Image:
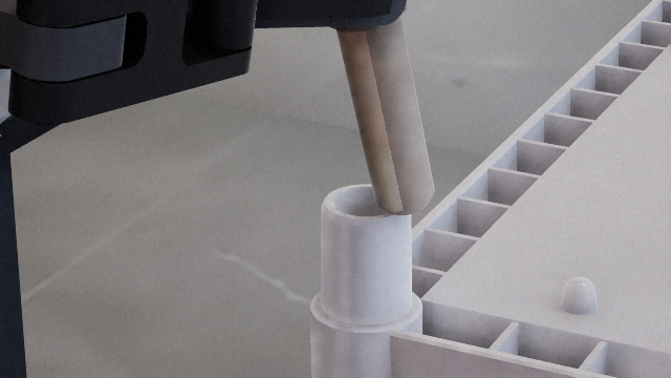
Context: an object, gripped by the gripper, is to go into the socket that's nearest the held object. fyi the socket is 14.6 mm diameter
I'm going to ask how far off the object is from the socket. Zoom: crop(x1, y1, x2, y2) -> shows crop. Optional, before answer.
crop(280, 0, 570, 290)
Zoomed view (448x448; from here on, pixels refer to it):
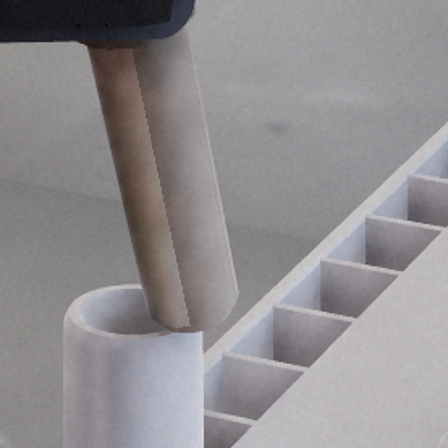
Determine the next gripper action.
Tilt the object's back end 10° to the right and 7° further from the camera, pivoting on its bottom. Move the object 8.7 mm to the left and 5.7 mm further from the camera. Then push it straight in.
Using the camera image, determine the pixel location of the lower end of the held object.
(193,314)
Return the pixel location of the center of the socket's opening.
(133,311)
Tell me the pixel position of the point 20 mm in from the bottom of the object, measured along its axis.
(168,196)
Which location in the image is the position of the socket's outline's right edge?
(185,311)
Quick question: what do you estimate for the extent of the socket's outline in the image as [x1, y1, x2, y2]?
[80, 289, 185, 333]
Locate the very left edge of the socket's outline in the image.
(80,311)
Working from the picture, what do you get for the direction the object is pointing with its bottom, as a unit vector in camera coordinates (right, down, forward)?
[0.19, 0.84, 0.52]
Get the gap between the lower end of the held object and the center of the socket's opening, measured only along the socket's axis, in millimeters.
2.1 mm
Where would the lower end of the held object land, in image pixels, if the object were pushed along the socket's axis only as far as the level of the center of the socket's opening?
(193,328)
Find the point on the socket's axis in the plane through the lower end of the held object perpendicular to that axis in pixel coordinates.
(133,297)
